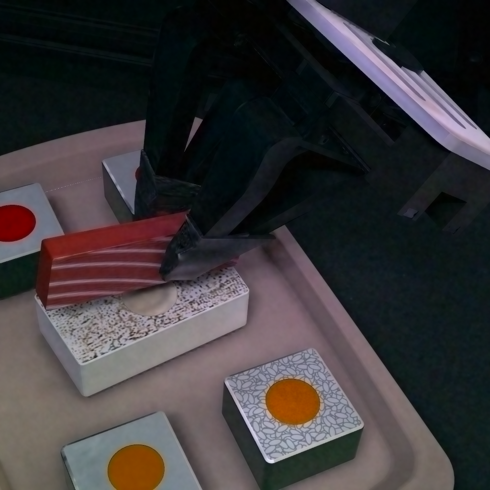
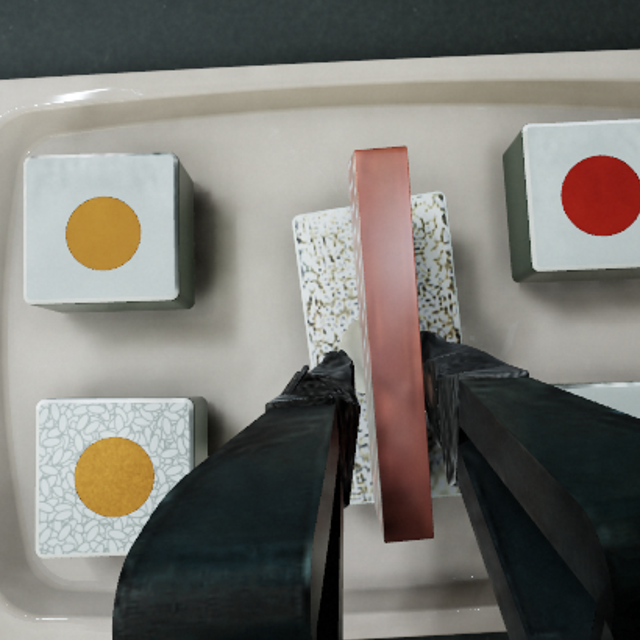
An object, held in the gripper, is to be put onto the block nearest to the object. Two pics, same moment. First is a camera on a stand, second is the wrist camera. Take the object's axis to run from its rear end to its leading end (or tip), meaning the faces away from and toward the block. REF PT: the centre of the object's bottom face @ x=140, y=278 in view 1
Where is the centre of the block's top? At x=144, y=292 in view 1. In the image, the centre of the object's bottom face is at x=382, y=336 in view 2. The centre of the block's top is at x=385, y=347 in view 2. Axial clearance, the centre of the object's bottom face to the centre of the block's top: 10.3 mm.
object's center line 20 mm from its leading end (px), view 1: x=149, y=238
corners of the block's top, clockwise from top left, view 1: x=33, y=292, x=205, y=228, x=254, y=293, x=74, y=367
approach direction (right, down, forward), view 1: [-0.06, 0.68, 0.73]
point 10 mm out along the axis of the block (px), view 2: x=389, y=345
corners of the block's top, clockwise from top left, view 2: x=290, y=206, x=447, y=191, x=481, y=491, x=321, y=508
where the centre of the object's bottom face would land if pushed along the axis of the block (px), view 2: x=378, y=339
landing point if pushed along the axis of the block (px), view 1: x=141, y=297

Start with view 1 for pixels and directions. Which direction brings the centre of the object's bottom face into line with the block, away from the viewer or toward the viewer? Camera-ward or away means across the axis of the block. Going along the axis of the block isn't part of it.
away

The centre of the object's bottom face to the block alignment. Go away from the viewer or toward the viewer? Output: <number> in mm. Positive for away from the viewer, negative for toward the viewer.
2.1

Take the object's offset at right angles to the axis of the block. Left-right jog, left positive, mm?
-1.3 mm

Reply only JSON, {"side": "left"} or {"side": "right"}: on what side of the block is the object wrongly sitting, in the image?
{"side": "left"}

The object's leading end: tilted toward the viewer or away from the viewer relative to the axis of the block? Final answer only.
toward

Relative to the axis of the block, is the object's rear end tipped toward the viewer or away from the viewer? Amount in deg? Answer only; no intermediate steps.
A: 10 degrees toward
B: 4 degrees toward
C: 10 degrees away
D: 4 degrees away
D

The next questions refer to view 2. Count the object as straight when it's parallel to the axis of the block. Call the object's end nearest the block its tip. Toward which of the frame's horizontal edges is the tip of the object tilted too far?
Toward the top edge

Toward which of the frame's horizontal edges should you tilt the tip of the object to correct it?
Toward the bottom edge

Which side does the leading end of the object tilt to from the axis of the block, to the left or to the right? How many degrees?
left, 1 degree
